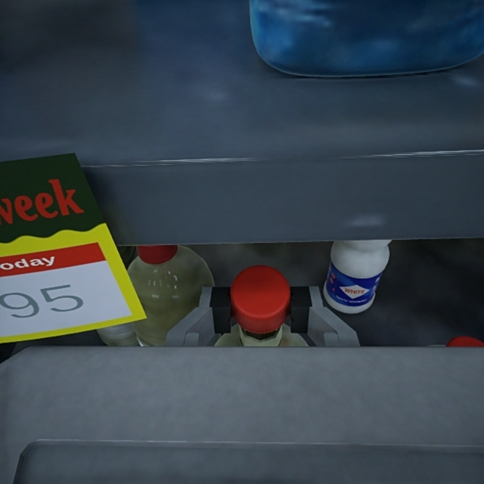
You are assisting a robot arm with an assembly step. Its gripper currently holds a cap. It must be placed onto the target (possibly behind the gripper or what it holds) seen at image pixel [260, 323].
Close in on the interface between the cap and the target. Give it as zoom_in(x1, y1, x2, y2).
zoom_in(200, 260, 340, 400)
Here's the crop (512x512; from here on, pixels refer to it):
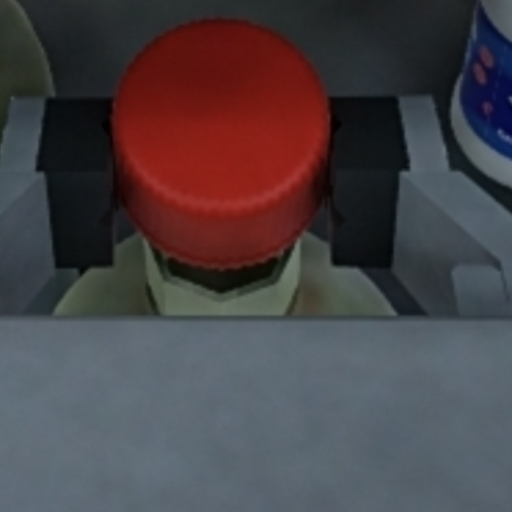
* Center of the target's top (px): (222, 232)
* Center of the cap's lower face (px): (220, 165)
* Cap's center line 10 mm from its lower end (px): (220, 137)
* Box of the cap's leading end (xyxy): [114, 69, 328, 270]
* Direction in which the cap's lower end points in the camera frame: [0.05, 0.54, 0.84]
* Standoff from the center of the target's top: 27.6 mm
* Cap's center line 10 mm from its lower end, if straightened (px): (220, 122)
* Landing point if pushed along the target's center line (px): (222, 268)
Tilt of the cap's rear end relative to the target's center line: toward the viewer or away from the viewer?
Toward
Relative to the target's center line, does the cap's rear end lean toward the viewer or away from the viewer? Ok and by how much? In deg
13° toward
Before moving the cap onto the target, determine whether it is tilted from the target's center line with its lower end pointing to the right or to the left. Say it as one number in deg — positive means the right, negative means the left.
0
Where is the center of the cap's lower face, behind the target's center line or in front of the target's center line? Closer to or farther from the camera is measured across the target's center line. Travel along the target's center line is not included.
In front
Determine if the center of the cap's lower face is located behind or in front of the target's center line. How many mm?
6.7 mm in front
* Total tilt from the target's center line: 13°
